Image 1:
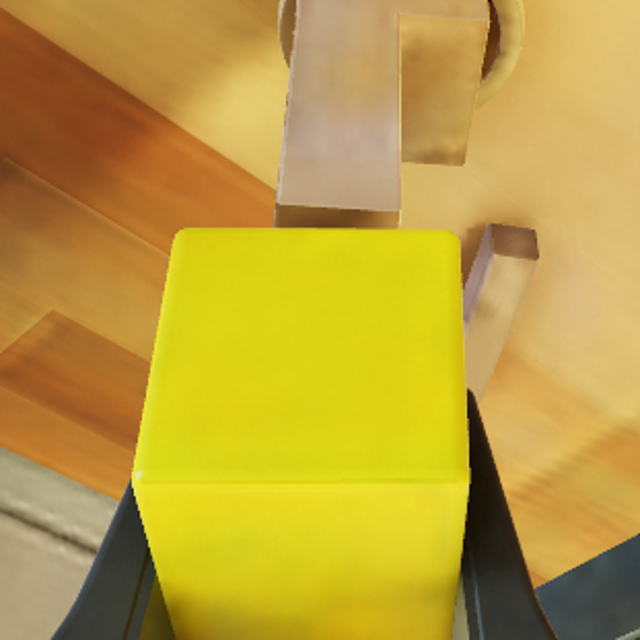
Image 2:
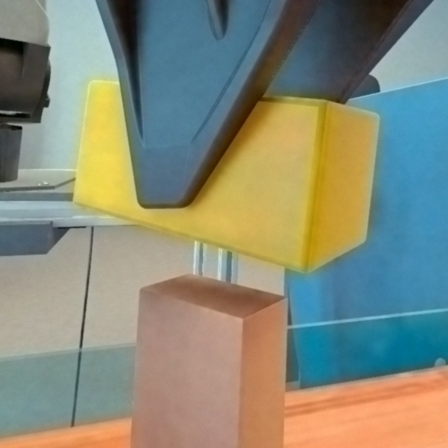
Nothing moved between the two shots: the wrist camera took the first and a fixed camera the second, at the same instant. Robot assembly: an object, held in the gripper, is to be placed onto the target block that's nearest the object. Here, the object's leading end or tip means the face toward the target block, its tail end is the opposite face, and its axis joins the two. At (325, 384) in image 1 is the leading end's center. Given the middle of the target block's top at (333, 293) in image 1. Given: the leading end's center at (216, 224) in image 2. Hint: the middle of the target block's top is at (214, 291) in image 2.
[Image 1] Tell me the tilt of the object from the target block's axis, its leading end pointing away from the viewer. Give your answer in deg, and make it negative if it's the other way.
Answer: -6.1
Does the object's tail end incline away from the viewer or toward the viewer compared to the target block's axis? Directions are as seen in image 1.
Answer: Away
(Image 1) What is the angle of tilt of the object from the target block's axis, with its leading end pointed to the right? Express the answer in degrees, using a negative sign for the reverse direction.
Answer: 0.0
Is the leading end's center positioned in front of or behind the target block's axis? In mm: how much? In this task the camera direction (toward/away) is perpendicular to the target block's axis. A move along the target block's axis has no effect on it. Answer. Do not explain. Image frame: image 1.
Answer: Behind, 0.1 mm
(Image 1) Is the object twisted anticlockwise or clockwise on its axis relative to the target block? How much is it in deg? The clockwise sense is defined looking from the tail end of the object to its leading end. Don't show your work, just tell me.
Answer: Anticlockwise, 4.2°
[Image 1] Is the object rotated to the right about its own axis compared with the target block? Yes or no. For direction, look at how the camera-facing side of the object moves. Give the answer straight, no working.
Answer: No
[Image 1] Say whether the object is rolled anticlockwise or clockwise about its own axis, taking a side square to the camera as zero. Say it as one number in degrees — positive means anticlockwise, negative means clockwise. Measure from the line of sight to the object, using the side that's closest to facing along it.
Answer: +3.3
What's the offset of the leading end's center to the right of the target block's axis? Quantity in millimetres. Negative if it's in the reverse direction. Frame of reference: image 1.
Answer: -0.3
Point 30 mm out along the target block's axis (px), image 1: (322, 501)
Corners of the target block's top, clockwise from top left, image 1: (274, 205), (403, 212), (384, 370), (269, 365)
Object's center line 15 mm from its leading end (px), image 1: (319, 504)
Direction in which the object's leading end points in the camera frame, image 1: [-0.02, -0.69, 0.72]
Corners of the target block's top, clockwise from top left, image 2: (139, 287), (190, 271), (291, 295), (245, 317)
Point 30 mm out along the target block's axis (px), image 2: (220, 152)
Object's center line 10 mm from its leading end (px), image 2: (222, 178)
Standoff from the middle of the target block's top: 14.3 mm
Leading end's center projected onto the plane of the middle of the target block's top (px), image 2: (213, 291)
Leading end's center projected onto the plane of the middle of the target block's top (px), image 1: (330, 293)
